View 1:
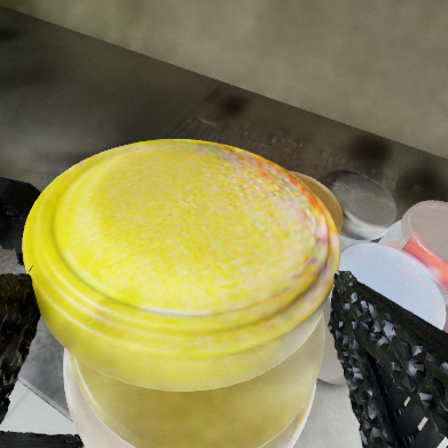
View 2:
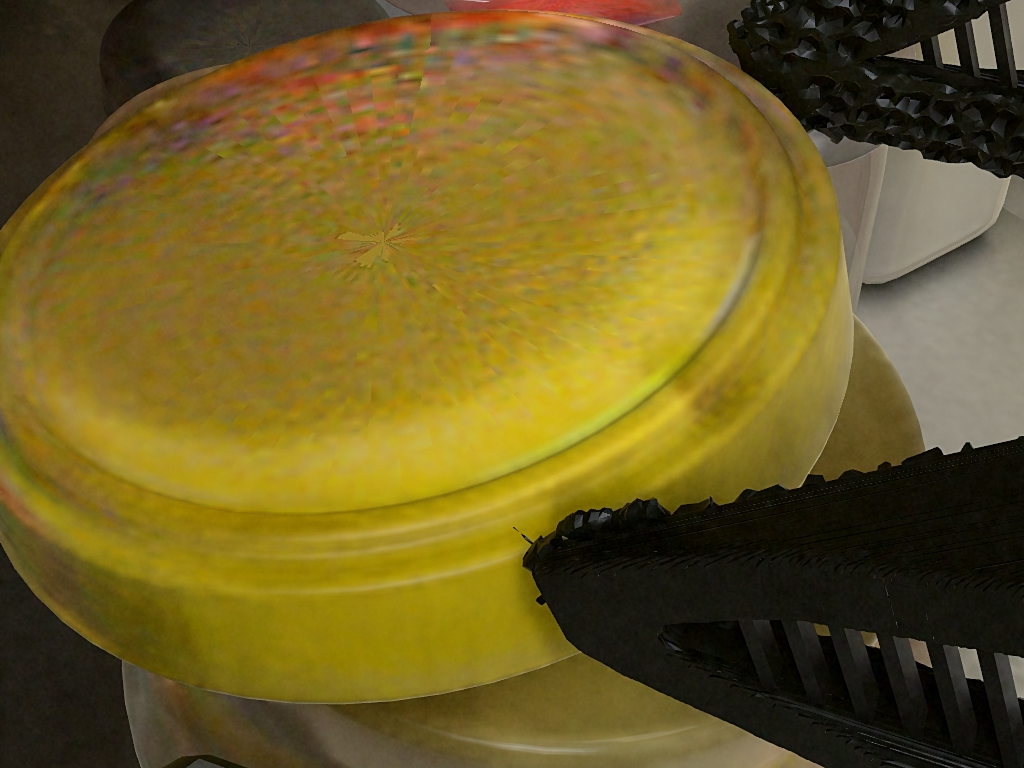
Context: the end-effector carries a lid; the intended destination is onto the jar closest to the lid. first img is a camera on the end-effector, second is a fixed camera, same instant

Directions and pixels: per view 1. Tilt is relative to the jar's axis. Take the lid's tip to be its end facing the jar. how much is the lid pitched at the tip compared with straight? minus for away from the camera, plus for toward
+12°
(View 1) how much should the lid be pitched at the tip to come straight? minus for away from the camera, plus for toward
-12°
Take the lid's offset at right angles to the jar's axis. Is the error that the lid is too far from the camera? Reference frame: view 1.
Yes
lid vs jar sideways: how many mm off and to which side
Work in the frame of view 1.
6.6 mm, left
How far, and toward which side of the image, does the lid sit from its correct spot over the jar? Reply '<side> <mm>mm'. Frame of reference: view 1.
left 6.6mm
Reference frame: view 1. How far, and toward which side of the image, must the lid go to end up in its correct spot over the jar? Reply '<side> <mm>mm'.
right 6.6mm
